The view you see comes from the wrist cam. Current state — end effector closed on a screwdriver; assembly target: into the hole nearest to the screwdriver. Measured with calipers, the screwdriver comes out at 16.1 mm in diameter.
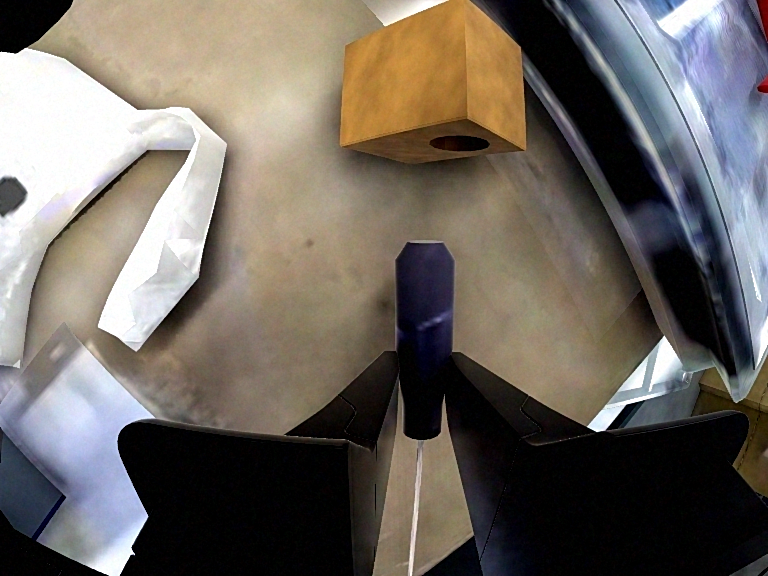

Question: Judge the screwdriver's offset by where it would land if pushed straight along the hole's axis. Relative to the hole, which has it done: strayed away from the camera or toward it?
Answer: toward
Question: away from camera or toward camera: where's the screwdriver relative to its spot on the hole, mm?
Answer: toward camera, 5.4 mm
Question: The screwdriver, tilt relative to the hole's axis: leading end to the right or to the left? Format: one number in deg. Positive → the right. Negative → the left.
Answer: -1
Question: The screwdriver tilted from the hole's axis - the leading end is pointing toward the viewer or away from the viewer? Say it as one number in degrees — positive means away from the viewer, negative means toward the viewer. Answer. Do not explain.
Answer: -6
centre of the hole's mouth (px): (459, 144)
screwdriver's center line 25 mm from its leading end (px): (424, 333)
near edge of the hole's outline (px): (460, 135)
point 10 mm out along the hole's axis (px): (459, 178)
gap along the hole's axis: 27.8 mm
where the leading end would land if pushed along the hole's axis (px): (427, 138)
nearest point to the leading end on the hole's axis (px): (457, 243)
